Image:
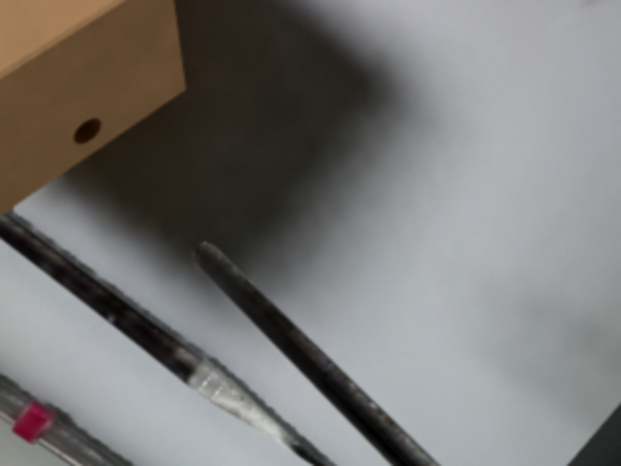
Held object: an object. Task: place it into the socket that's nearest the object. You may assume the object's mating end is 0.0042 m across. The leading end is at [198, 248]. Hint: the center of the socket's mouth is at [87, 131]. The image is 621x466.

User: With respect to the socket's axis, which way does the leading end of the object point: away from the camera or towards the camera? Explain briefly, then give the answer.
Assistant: If it were straight, the object would be seen about 67° from end-on
It's seen about 57° from end-on
Its back end leans 67 - 57 = 10° towards the camera, so its leading end points away from the camera
Answer: Away

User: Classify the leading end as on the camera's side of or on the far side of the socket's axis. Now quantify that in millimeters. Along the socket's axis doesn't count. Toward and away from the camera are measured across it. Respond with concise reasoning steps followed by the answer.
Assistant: Leading end at [198, 248], socket at [87, 131]
Gap along the axis ≈ 27.5 mm
Pushed straight in, it lands at [80, 126]
Its miss has a component of 8.0 px towards the camera
Scale that way ≈ 3.51 px/mm
Offset = 8.0 / 3.51 = 2.3 mm
Answer: 2.3 mm to the camera's side

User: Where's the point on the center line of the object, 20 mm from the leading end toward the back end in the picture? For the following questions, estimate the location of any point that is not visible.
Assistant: [283, 333]

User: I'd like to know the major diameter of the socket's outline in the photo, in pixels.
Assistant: 34

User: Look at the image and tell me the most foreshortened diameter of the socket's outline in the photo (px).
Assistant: 18

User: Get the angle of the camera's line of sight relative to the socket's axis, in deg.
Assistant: 59

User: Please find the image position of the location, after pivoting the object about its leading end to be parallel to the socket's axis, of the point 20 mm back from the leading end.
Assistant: [289, 342]

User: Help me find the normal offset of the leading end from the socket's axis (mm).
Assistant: 2.3
